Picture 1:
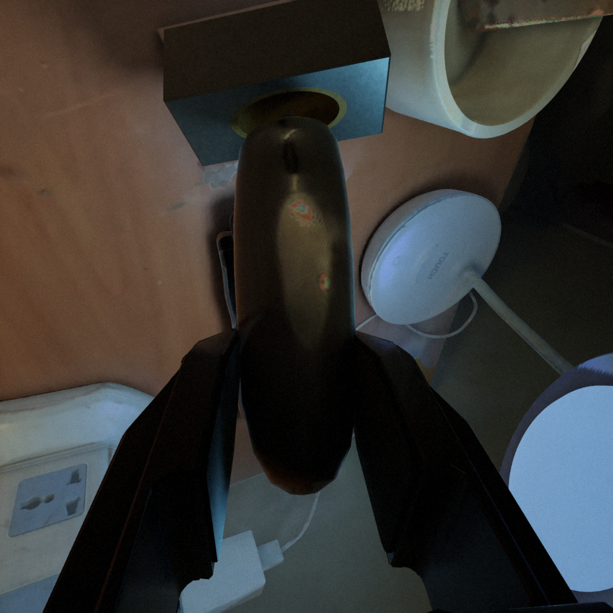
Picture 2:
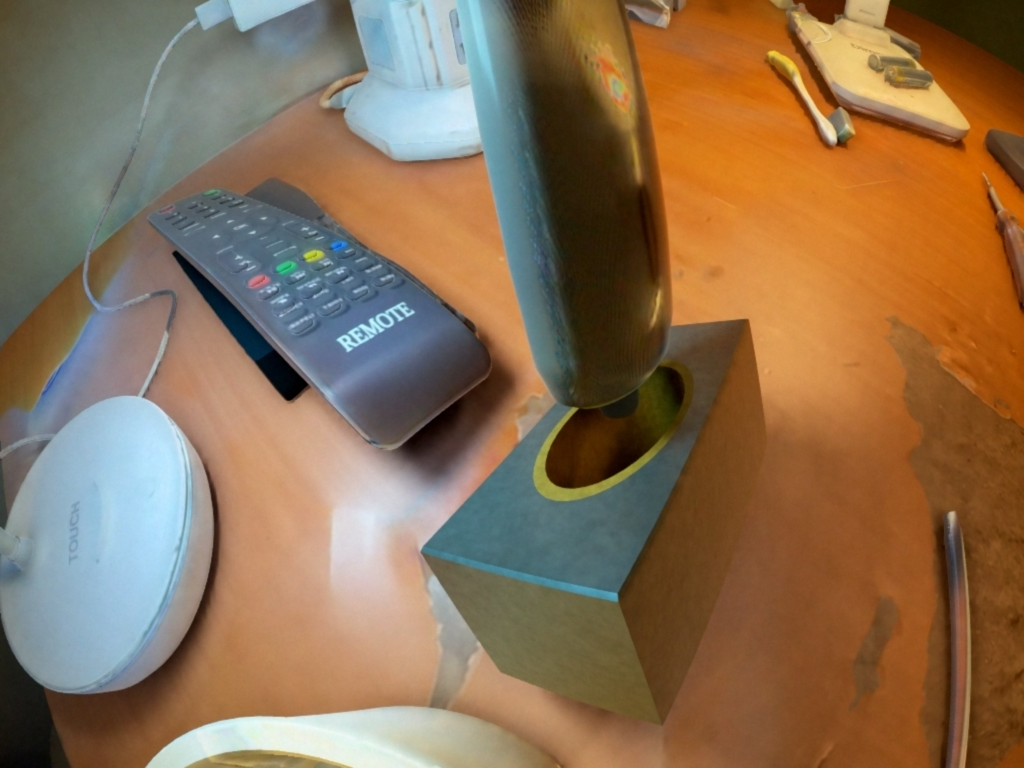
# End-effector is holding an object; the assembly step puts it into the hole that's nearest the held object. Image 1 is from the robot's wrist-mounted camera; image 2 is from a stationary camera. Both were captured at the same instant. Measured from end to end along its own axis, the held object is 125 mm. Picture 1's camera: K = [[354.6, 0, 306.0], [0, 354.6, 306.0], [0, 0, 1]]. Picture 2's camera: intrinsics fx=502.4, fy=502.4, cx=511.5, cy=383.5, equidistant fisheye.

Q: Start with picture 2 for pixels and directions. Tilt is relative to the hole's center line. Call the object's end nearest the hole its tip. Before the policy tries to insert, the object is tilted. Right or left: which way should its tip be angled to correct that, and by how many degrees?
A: Right, 9 degrees

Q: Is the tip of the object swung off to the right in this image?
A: No.

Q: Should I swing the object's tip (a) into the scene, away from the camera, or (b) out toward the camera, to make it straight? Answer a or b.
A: b
